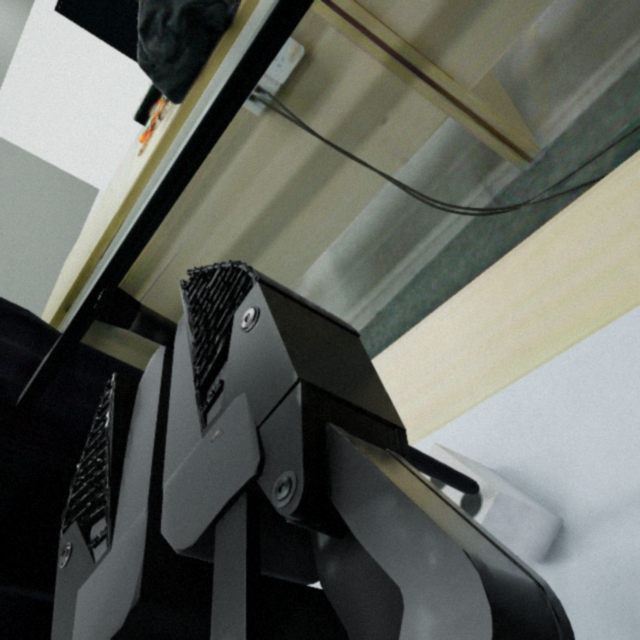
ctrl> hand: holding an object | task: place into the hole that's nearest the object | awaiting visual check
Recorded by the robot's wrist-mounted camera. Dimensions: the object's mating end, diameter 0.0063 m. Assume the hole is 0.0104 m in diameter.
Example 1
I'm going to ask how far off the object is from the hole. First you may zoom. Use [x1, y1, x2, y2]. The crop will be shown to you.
[420, 450, 530, 560]
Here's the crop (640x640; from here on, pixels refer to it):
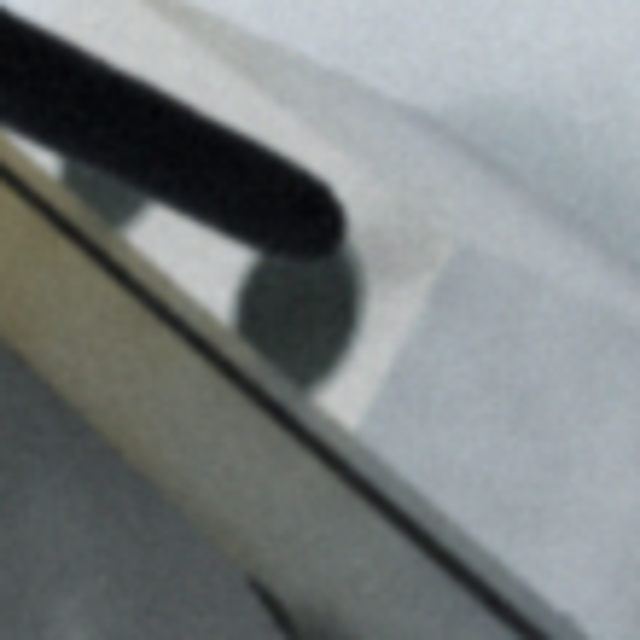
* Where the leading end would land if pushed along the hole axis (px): [361, 248]
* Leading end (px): [332, 235]
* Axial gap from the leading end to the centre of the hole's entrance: 2.7 mm
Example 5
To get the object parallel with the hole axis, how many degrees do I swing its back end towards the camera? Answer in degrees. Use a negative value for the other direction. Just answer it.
-2
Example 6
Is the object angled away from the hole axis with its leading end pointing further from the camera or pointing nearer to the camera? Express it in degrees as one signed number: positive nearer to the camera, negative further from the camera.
-2
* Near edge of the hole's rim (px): [350, 336]
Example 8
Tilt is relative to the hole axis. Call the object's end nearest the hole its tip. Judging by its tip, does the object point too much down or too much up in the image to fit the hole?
down
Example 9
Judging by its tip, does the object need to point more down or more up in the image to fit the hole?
up
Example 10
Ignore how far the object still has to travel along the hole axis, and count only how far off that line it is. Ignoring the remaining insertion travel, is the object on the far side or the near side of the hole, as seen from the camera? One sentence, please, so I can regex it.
It is on the near side.
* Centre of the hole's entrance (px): [295, 312]
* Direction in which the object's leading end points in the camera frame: [0.77, 0.46, 0.44]
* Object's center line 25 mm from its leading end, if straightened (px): [42, 110]
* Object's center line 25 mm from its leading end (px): [57, 95]
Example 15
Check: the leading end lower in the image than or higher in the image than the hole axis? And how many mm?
Higher, 5.4 mm
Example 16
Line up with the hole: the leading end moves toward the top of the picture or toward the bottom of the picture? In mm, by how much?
Down, 5.4 mm
